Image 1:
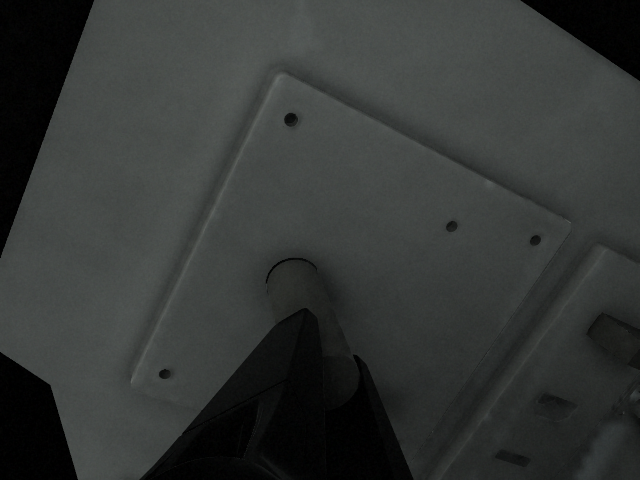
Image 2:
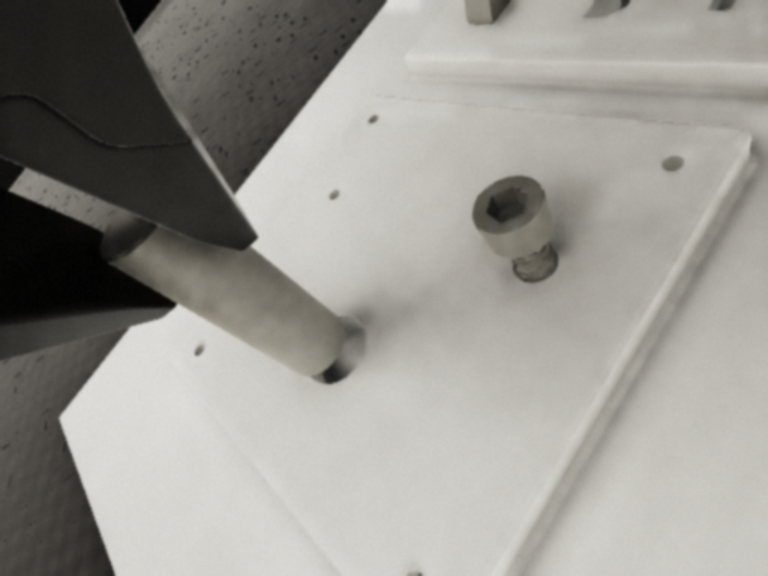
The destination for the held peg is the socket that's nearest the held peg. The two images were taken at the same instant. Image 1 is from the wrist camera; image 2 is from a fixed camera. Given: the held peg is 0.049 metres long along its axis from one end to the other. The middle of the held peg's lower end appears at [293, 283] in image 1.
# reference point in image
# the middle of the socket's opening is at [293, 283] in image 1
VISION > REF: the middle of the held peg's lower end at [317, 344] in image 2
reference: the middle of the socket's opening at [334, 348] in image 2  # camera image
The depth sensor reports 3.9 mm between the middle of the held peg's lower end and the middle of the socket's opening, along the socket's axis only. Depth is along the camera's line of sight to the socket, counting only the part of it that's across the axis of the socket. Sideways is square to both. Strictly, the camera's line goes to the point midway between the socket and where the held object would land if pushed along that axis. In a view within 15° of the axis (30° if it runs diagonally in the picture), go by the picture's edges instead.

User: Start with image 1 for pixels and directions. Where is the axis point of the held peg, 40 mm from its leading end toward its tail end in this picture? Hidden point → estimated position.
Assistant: [318, 360]

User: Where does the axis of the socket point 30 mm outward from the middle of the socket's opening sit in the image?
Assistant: [308, 336]

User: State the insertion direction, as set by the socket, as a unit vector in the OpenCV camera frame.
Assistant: [-0.17, -0.40, 0.90]

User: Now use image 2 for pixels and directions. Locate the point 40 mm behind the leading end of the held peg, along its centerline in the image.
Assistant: [180, 249]

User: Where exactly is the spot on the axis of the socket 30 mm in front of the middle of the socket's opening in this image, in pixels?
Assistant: [245, 288]

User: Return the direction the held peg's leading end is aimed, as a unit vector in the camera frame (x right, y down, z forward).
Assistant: [0.49, 0.50, 0.72]

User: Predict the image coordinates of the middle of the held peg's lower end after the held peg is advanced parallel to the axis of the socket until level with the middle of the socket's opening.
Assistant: [327, 350]

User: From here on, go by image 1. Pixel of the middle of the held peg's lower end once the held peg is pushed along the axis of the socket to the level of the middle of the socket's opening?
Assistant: [291, 277]

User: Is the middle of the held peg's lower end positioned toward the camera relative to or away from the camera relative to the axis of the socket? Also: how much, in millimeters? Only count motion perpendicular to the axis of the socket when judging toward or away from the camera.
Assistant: Toward, 2.2 mm

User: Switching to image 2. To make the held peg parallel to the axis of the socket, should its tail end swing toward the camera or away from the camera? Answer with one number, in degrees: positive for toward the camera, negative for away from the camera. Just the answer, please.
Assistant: +1

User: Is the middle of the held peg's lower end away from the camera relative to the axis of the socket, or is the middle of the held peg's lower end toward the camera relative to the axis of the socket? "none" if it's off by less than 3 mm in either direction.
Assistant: none

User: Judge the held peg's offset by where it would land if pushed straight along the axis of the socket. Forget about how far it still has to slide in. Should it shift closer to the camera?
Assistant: Yes
